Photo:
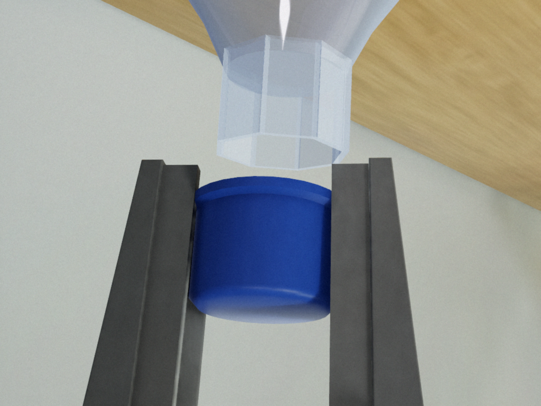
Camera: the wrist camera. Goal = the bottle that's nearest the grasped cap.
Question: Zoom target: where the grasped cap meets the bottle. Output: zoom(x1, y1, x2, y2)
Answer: zoom(130, 100, 420, 390)
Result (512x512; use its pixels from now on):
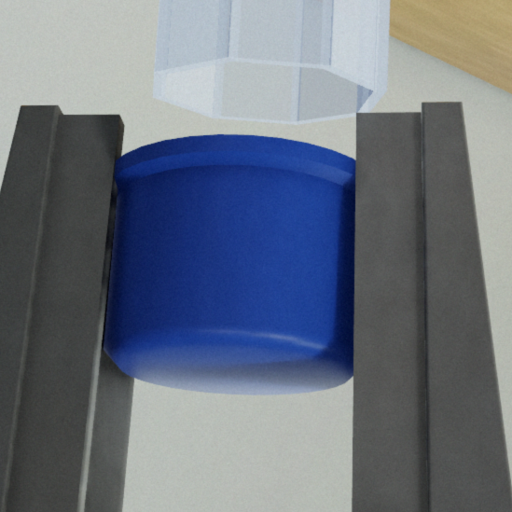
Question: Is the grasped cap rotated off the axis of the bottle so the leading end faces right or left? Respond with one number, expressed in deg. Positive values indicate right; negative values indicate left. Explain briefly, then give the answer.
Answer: Leading end at (243, 189)
20 mm back along its center line: (235, 347)
If it were straight, that would be at (233, 351)
The difference has a component of 2.1 px right
At about 8.39 px/mm, that's 2.1 / 8.39 = 0.3 mm
Its rear end leans asin(0.3 / 20) = 1° that way, so its leading end points left
Final answer: -1
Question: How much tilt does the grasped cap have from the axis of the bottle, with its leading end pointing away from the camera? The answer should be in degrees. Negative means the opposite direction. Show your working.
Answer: If it were straight, the grasped cap would be seen about 79° from end-on
It's seen about 69° from end-on
Its rear end leans 79 - 69 = 10° towards the camera, so its leading end points away from the camera
Final answer: +10
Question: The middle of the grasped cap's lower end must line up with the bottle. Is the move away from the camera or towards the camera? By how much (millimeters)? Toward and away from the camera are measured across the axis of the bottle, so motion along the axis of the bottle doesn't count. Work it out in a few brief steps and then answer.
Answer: Leading end at (243, 189), bottle at (265, 94)
Gap along the axis ≈ 8.9 mm
Pushed straight on, it lands at (247, 119)
Its miss has a component of 26.1 px away from the camera
Scale that way ≈ 2.19 px/mm
Offset = 26.1 / 2.19 = 11.9 mm
Final answer: Towards, 11.9 mm
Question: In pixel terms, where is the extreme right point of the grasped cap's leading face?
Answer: (380, 195)
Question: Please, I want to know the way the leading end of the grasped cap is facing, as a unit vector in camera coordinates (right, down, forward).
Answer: [0.04, -0.93, 0.36]
